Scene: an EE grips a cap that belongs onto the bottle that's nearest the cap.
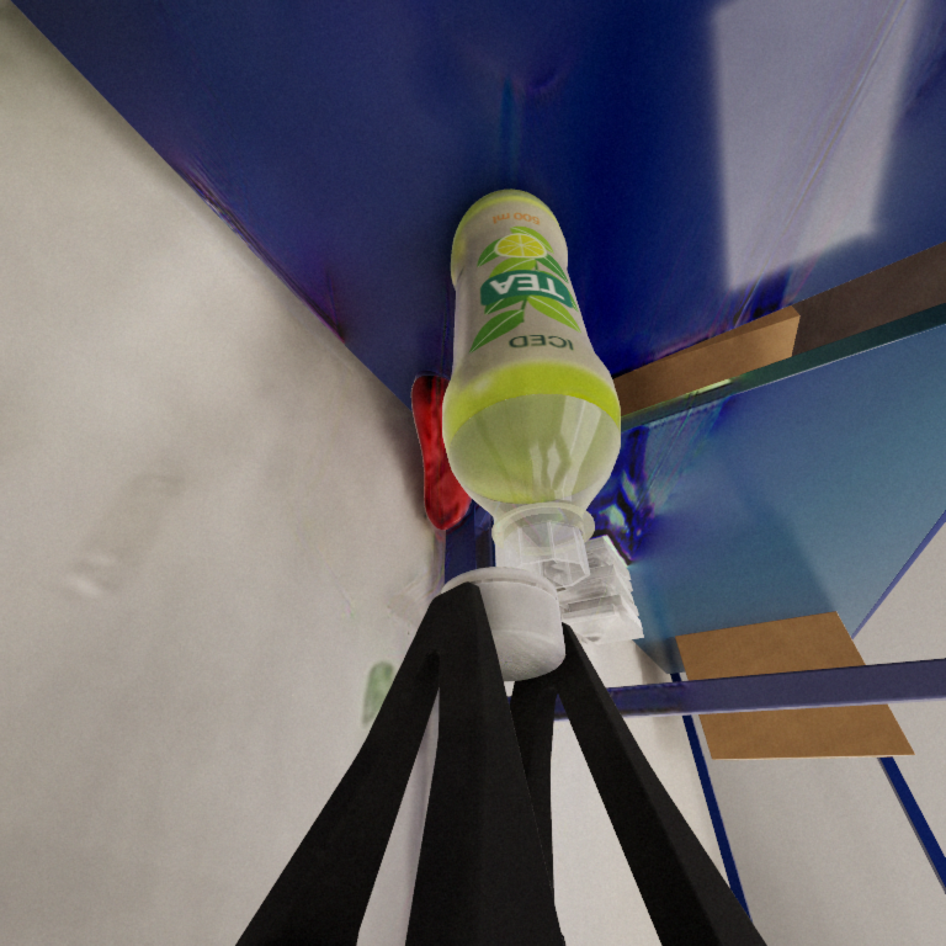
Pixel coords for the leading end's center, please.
(498, 598)
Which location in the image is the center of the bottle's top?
(548, 575)
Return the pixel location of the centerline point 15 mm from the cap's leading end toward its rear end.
(500, 657)
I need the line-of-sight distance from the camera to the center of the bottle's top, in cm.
12.3 cm
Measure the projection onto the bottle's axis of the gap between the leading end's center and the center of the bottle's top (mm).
9.2 mm
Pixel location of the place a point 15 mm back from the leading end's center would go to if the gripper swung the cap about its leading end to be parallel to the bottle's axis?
(501, 660)
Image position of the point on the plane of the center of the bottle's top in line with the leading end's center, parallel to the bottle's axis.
(496, 566)
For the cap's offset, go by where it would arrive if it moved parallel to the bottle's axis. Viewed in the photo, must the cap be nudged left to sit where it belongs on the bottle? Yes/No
No
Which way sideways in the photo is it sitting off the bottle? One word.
left
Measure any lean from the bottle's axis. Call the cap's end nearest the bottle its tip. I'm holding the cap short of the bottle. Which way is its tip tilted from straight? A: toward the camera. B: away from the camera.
B
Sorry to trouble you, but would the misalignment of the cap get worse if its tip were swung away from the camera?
Yes
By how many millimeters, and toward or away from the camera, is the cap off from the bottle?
9.6 mm toward the camera.
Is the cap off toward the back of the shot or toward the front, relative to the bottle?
Toward the front
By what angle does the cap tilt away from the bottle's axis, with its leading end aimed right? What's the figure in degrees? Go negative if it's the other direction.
0
